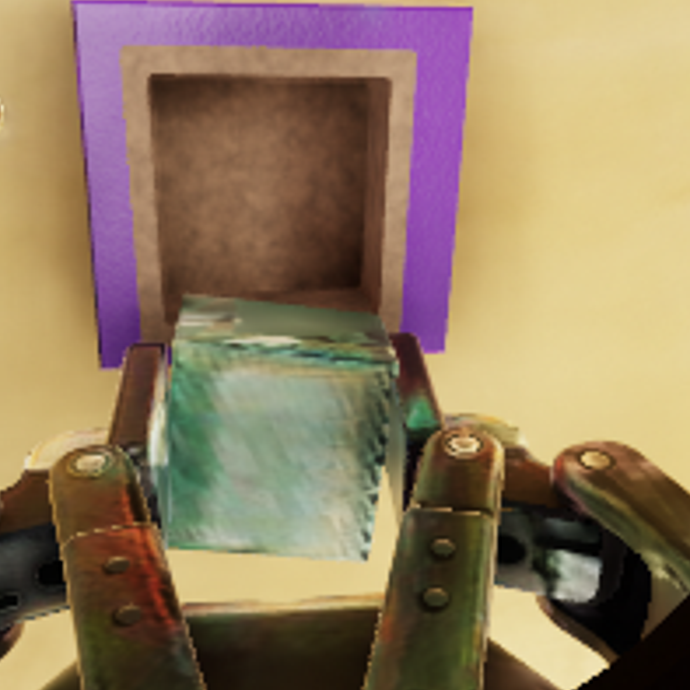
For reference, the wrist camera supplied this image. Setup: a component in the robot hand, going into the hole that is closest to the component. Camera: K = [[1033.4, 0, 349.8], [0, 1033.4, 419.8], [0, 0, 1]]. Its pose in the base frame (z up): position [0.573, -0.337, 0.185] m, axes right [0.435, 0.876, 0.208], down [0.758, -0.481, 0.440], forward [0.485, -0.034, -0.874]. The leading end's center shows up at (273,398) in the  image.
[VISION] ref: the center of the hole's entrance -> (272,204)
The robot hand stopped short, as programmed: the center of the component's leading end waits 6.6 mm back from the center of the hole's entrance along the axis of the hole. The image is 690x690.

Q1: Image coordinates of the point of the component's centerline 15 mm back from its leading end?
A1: (273,430)
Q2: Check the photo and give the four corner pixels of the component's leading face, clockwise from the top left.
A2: (183,291), (381,311), (354,494), (170,479)
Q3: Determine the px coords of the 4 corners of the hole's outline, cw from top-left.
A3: (147,73), (392,75), (379,316), (160,325)
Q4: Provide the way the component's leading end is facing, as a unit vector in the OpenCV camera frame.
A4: [-0.08, -0.42, 0.90]
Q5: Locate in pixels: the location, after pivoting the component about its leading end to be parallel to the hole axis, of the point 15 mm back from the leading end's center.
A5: (284,432)
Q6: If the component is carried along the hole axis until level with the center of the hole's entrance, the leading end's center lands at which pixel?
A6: (268,384)
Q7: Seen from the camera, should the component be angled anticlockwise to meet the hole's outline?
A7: Yes
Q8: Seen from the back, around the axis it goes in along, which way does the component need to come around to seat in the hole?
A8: Counterclockwise
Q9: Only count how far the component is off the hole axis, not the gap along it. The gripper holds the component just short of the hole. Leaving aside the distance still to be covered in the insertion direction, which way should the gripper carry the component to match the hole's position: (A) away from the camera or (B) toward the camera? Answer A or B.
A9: B
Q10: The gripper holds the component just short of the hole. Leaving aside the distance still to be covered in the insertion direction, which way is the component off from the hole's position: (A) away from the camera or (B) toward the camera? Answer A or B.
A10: A
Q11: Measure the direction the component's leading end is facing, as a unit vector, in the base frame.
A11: [0.09, 0.10, -0.99]
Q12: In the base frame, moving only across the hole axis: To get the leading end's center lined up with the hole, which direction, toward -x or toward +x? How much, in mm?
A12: -x, 32.2 mm
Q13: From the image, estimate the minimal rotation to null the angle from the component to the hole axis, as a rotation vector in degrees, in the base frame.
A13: [-6, 5, 0]
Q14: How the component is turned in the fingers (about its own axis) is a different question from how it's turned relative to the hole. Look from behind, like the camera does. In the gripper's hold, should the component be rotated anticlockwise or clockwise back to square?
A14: It should be rotated anticlockwise by 8 degrees.
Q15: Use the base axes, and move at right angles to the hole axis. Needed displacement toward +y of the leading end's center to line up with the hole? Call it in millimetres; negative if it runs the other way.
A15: +18.3
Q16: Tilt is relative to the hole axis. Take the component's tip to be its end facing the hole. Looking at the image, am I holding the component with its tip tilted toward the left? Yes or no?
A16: No
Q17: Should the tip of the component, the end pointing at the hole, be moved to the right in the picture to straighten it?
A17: No
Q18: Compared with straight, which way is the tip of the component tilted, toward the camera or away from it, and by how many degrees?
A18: Away from the camera, 4°
